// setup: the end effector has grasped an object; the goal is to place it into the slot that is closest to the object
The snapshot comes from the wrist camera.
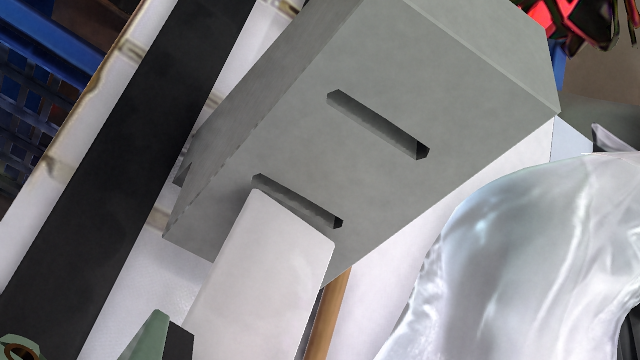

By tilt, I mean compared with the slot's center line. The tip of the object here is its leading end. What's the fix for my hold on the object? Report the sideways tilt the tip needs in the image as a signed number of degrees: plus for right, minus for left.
-9°
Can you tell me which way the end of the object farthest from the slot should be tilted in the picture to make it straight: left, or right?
Right
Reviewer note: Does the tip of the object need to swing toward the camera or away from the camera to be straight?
The tip needs to swing 2° away from the camera.
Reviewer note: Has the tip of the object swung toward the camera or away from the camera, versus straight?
The tip has swung 2° toward the camera.
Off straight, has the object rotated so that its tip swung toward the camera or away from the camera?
Toward the camera
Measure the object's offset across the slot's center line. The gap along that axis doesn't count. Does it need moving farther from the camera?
No.
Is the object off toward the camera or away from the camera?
away from the camera
